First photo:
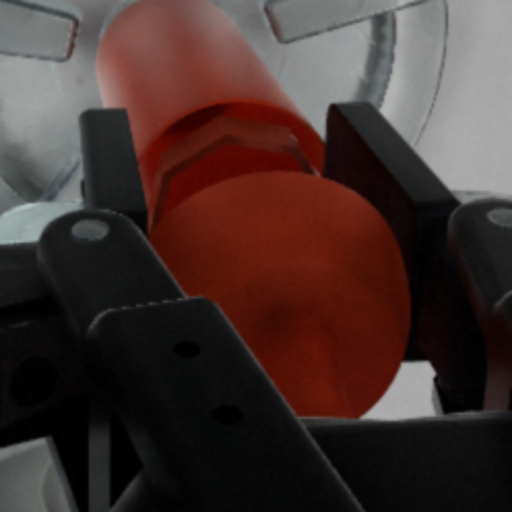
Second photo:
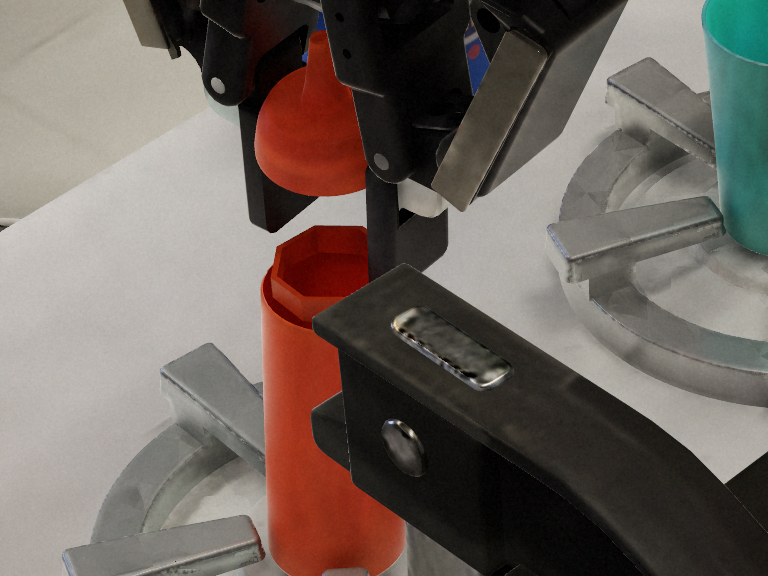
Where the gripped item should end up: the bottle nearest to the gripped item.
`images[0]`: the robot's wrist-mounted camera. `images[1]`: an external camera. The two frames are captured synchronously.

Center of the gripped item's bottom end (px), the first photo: (264, 288)
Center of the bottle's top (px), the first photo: (242, 220)
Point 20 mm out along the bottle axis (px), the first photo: (264, 288)
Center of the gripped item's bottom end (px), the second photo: (332, 143)
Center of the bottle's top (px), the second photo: (332, 262)
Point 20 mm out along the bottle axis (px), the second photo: (325, 194)
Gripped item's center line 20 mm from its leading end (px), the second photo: (321, 78)
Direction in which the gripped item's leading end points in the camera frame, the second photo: [0.11, 0.69, 0.72]
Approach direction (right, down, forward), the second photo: [0.07, 0.77, 0.64]
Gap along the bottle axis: 30.1 mm
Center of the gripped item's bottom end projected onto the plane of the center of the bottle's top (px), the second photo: (342, 246)
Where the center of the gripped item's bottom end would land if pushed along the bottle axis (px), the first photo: (230, 185)

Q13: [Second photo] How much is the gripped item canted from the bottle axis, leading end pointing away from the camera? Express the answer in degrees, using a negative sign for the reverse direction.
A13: 6

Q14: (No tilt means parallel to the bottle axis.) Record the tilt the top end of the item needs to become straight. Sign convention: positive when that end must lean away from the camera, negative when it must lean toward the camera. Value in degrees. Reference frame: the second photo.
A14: 6°

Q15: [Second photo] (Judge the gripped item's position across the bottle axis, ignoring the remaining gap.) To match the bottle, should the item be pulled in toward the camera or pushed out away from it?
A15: Pulled in

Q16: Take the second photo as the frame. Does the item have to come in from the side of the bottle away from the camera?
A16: Yes

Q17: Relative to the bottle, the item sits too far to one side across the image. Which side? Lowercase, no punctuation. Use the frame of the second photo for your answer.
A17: right

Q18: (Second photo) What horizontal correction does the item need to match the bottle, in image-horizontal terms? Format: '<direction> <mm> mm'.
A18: left 2.7 mm

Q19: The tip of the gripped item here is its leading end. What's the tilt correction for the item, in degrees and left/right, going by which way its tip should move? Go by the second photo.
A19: 3° left
